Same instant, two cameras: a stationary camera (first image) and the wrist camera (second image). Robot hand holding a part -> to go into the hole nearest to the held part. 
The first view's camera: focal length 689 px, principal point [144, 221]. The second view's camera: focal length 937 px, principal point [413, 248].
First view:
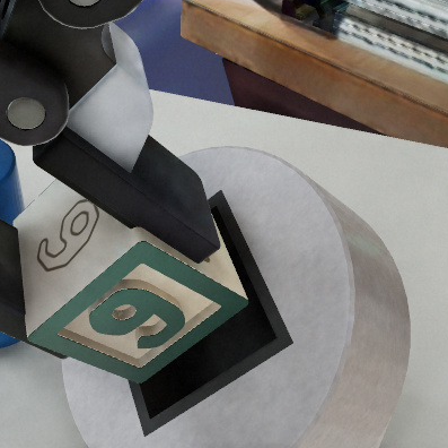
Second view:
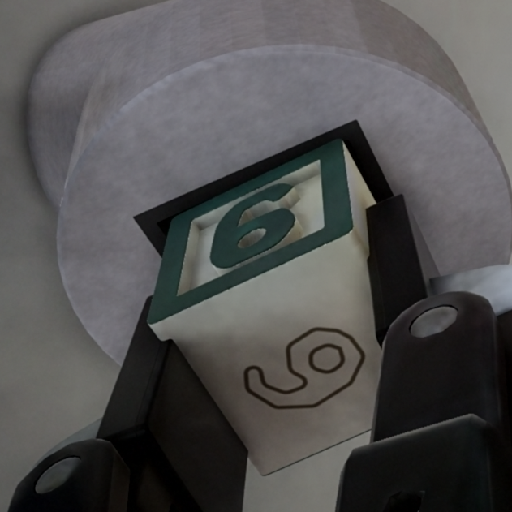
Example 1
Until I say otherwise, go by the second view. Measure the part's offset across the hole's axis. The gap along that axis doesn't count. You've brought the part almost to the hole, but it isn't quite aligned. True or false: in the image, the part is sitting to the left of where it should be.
False
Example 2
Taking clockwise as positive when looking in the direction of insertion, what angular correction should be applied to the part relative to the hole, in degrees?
2°
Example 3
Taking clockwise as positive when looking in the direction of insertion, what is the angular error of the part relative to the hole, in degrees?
-2°
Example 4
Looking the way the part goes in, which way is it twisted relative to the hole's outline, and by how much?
Counterclockwise, 2°
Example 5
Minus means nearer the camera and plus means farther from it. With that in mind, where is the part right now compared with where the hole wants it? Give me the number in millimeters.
-3.9 mm
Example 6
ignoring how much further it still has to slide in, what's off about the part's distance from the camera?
it's too close
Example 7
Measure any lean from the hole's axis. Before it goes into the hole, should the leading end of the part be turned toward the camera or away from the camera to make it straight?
toward
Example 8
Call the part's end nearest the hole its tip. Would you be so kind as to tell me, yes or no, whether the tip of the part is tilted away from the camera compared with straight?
Yes
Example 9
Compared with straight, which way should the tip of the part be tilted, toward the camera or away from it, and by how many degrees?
Toward the camera, 7°
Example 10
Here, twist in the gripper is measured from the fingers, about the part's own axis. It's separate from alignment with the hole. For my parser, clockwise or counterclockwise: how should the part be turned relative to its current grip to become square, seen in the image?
clockwise
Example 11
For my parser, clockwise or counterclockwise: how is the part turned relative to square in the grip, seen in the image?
counterclockwise
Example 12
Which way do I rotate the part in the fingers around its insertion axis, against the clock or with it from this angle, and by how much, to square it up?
With the clock, 2°
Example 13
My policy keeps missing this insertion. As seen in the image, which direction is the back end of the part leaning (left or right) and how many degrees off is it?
Left, 3 degrees
